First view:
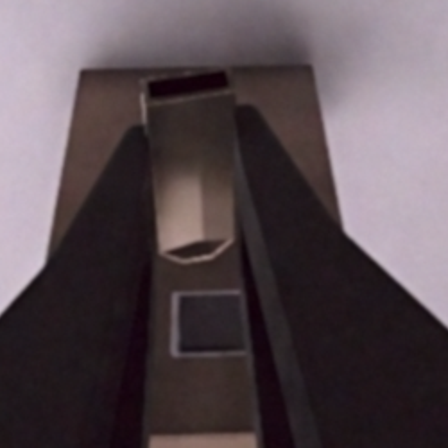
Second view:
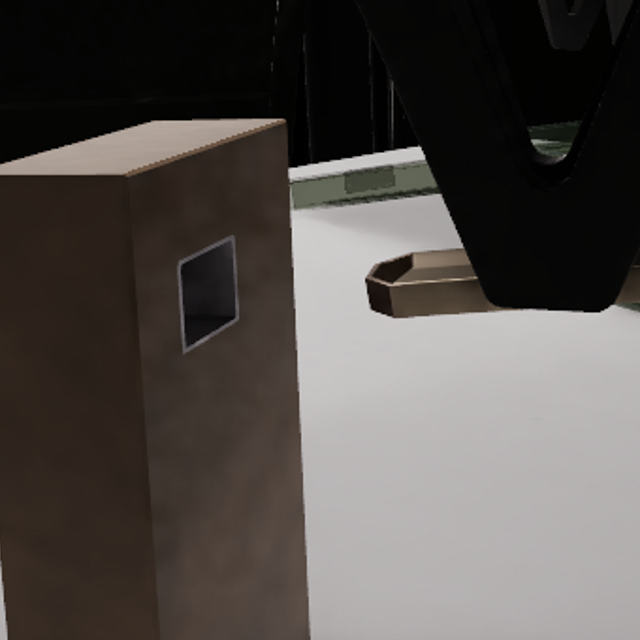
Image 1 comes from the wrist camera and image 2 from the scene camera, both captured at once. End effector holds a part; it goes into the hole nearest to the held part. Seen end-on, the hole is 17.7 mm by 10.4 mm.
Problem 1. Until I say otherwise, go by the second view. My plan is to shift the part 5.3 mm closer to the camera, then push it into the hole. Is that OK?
No. Tilt the part's rear end 5 degrees down in the image, pivoting on its leading end. Roll it 9 degrees clockwise, as seen from its rear end. Then make that move, and guide it straight in.
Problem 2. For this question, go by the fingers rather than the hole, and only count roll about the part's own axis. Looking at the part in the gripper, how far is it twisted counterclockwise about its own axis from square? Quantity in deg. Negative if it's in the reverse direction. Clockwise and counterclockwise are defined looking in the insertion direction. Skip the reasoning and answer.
+8
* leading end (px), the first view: [195, 248]
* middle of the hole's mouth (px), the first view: [229, 321]
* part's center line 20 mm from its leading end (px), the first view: [191, 169]
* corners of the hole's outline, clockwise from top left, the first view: [177, 295], [278, 292], [284, 350], [176, 353]
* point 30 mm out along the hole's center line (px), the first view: [230, 203]
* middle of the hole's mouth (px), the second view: [209, 292]
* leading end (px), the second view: [372, 287]
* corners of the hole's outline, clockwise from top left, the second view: [180, 265], [232, 239], [236, 317], [185, 349]
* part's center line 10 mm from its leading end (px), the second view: [450, 281]
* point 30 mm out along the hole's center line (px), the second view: [443, 297]
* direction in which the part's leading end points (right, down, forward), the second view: [-0.93, 0.05, 0.35]
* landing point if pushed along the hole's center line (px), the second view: [224, 284]
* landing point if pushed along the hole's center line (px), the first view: [197, 322]
